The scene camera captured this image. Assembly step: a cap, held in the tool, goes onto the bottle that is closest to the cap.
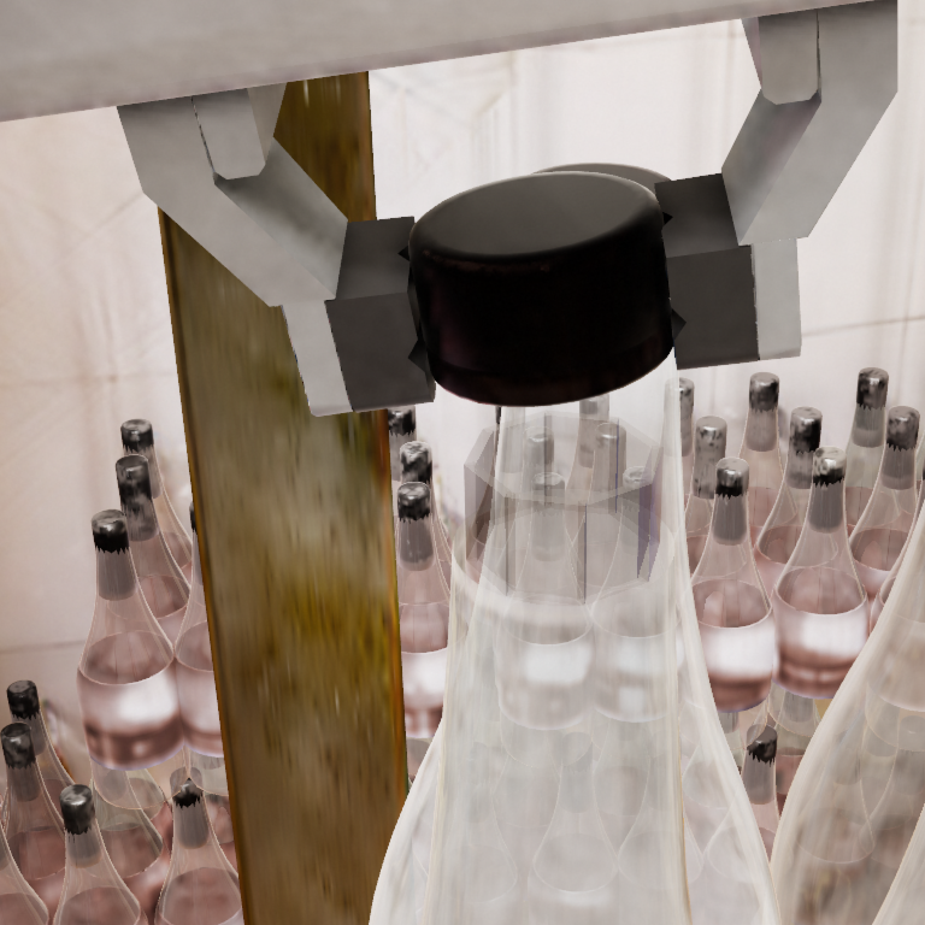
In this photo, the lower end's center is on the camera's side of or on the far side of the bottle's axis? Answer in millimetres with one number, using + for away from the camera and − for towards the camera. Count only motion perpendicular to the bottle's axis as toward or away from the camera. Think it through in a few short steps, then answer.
Lower end at (551, 349), bottle at (564, 455)
Gap along the axis ≈ 12.0 mm
Pushed straight on, it lands at (551, 437)
Its miss has a component of 17.6 px away from the camera
Scale that way ≈ 3.88 px/mm
Offset = 17.6 / 3.88 = 4.5 mm
Answer: 4.5
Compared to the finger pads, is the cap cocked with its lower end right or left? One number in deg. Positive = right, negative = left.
0
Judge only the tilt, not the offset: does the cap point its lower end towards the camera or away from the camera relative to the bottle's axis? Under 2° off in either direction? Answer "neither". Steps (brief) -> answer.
Lower end at (551, 349)
10 mm back along its center line: (541, 272)
If it were straight, that would be at (551, 272)
The difference has a component of 0.3 px towards the camera
At about 3.24 px/mm, that's 0.3 / 3.24 = 0.1 mm
Its top leans asin(0.1 / 10) = 1° that way, so its lower end points away from the camera
Answer: neither
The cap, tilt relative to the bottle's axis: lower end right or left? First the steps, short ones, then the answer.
Lower end at (551, 349)
10 mm back along its center line: (541, 272)
If it were straight, that would be at (551, 272)
The difference has a component of 10.9 px left
At about 8.52 px/mm, that's 10.9 / 8.52 = 1.3 mm
Its top leans asin(1.3 / 10) = 7° that way, so its lower end points right
Answer: right
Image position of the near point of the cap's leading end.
(551, 406)
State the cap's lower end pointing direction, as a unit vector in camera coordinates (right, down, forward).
[0.14, 0.88, 0.46]
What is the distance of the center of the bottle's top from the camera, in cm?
19.9 cm
